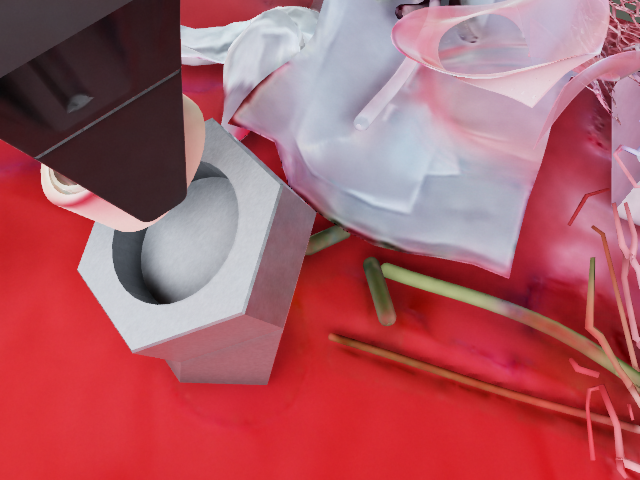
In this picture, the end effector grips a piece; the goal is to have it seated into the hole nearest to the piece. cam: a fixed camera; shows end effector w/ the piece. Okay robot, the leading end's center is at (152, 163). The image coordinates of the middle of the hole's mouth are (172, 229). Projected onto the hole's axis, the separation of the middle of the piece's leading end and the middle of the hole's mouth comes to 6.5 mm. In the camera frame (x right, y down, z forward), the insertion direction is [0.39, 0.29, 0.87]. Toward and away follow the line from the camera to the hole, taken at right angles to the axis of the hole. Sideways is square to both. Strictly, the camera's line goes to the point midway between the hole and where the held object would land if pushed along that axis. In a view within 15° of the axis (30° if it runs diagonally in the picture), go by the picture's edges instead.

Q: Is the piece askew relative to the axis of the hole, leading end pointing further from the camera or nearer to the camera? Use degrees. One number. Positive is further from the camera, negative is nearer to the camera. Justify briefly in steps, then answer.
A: Leading end at (152, 163)
10 mm back along its center line: (119, 145)
If it were straight, that would be at (124, 145)
The difference has a component of 4.2 px further from the camera
At about 2.98 px/mm, that's 4.2 / 2.98 = 1.4 mm
Its tail end leans asin(1.4 / 10) = 8° that way, so its leading end points nearer to the camera
Answer: -8
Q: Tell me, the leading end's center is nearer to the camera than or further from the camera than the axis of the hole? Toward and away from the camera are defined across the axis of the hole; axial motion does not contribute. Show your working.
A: Leading end at (152, 163), hole at (172, 229)
Gap along the axis ≈ 6.5 mm
Pushed straight in, it lands at (168, 173)
Its miss has a component of 32.0 px further from the camera
Scale that way ≈ 2.99 px/mm
Offset = 32.0 / 2.99 = 10.7 mm
Answer: further
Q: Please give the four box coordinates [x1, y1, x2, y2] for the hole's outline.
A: [112, 159, 238, 304]
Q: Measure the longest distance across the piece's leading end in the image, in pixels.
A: 148 px
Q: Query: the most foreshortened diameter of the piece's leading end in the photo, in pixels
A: 88 px
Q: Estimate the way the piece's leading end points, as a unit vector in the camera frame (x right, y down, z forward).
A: [0.52, 0.31, 0.79]
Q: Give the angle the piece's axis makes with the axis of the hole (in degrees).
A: 9°
